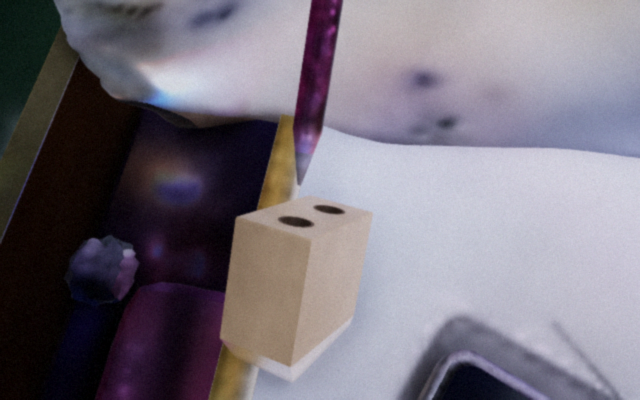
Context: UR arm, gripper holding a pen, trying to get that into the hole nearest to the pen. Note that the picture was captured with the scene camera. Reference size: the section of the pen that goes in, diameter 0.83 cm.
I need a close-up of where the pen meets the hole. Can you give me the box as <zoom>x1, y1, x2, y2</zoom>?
<zoom>170, 90, 330, 250</zoom>
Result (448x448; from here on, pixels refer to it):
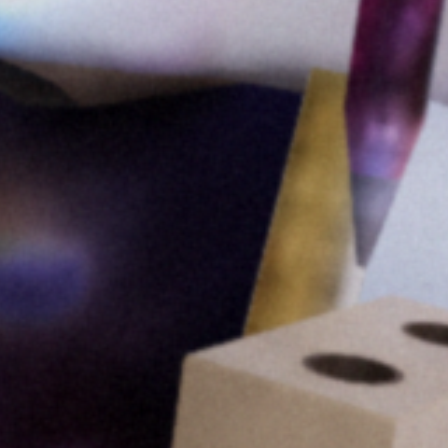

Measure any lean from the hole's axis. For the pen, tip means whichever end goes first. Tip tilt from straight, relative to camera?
6° toward the camera.
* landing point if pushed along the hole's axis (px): [344, 377]
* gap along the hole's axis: 11.3 mm
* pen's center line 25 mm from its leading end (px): [401, 9]

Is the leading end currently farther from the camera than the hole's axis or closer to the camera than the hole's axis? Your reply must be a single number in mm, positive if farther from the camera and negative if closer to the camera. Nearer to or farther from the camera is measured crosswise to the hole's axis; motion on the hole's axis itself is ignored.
-3.7

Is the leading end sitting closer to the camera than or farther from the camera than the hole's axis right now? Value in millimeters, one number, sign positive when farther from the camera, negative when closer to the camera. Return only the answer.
-3.7
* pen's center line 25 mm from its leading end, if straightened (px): [402, 9]
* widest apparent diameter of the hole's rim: 86 px
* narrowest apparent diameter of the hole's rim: 24 px
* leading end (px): [361, 266]
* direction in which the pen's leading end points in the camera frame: [-0.15, 0.98, 0.13]
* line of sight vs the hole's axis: 74 degrees
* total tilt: 6 degrees
